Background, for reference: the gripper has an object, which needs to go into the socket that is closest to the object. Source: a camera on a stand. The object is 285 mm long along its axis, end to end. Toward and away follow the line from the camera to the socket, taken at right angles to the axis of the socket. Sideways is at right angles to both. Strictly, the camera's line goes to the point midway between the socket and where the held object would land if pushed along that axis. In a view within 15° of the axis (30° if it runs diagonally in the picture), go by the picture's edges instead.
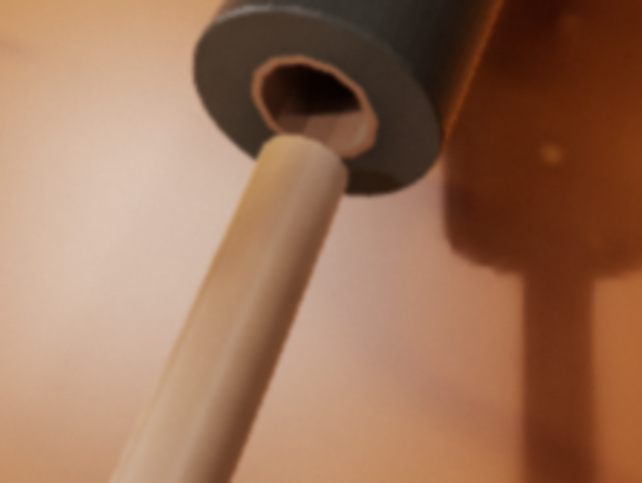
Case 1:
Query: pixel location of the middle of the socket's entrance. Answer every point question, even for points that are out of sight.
[314, 108]
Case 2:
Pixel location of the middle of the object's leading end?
[307, 160]
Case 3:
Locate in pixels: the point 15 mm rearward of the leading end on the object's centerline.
[247, 299]
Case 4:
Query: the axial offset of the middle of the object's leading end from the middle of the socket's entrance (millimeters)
5
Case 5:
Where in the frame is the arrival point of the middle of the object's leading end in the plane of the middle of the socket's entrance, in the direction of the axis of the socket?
[326, 123]
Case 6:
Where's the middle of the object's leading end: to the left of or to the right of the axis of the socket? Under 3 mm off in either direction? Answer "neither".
neither
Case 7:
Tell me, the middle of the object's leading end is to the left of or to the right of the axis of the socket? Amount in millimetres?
2 mm right
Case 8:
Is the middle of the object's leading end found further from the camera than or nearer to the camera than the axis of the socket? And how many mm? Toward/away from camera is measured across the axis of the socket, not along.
1 mm further
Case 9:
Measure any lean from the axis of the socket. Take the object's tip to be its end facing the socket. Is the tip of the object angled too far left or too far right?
Too far left
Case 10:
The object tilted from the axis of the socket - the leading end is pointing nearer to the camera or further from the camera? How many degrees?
3° nearer
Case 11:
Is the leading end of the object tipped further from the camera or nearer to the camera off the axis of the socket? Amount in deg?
3° nearer
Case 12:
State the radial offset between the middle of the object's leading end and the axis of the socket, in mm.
2
